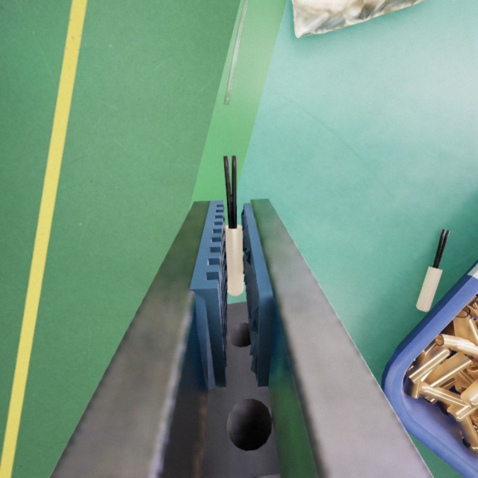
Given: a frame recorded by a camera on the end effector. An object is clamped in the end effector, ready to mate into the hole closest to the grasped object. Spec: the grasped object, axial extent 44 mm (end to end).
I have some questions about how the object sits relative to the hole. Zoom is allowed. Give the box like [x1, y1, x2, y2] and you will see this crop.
[110, 160, 330, 380]
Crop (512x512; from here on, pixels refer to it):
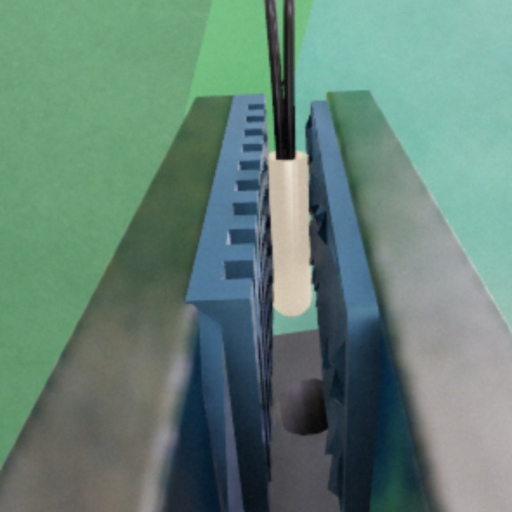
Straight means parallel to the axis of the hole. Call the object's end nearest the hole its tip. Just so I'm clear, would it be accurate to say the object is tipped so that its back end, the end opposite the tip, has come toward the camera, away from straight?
No
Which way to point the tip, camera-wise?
Away from the camera.
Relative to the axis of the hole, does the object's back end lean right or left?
Right
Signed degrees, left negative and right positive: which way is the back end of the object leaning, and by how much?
+7°
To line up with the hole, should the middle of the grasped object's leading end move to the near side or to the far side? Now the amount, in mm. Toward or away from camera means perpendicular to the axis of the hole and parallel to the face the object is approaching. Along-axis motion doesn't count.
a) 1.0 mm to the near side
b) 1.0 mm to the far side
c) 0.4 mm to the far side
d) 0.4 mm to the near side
b
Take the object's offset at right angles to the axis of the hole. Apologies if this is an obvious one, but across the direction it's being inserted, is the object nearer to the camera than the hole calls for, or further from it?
nearer
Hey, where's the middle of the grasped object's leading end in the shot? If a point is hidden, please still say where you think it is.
(291, 309)
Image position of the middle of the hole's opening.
(309, 405)
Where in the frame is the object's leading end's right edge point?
(311, 307)
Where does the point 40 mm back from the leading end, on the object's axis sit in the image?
(280, 21)
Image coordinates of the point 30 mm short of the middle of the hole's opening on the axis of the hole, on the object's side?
(280, 240)
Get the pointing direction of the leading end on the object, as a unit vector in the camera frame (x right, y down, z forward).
[0.03, 0.95, 0.30]
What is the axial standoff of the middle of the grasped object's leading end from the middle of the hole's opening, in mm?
19.2 mm
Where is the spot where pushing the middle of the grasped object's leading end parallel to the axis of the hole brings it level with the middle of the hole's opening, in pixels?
(309, 409)
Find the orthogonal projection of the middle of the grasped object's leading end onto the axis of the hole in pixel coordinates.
(291, 305)
